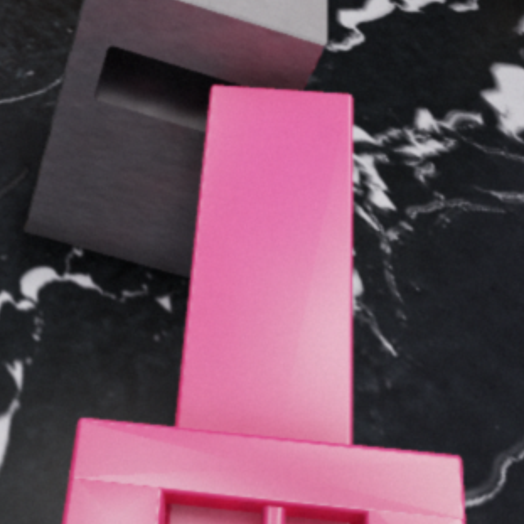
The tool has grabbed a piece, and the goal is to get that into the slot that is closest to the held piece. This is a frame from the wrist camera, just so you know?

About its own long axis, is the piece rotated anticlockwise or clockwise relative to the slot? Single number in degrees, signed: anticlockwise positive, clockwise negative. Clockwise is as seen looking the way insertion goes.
16

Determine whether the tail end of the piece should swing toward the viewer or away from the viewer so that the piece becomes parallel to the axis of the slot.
Toward

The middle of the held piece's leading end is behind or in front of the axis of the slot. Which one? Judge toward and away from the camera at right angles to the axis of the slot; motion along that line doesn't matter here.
In front

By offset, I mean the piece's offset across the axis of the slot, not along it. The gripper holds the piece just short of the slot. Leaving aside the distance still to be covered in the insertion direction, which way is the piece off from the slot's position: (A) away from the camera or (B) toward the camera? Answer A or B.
B

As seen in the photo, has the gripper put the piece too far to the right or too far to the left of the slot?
It has put it too far to the right.

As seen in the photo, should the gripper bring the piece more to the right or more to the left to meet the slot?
It should bring it more to the left.

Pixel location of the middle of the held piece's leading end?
(279, 103)

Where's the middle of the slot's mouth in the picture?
(176, 95)

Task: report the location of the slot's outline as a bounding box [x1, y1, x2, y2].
[92, 44, 263, 142]

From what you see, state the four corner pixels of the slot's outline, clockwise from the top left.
(108, 44), (263, 92), (239, 142), (92, 98)

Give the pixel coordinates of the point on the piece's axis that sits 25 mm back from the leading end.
(273, 219)

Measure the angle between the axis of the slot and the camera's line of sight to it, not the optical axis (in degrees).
38

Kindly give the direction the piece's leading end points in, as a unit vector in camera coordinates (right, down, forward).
[0.12, -0.84, 0.52]

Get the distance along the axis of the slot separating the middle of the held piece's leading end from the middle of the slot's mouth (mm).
4.0

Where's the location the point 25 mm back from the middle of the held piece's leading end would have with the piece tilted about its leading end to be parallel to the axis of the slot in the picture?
(274, 199)

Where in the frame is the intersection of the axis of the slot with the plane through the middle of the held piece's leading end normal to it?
(174, 108)

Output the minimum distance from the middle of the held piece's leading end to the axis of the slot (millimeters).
19.3
